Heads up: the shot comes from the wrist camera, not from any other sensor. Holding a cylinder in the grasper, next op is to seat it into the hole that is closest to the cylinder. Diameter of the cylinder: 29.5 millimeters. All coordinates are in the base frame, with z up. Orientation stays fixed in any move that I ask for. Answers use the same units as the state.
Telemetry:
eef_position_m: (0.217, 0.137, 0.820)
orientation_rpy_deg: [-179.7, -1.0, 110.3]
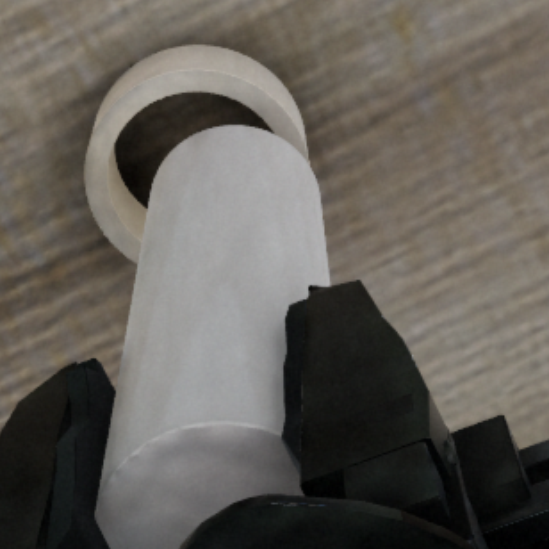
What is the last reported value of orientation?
[-179.7, -1.0, 110.3]
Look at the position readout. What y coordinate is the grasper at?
0.137
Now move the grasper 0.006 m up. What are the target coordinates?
(0.217, 0.137, 0.826)
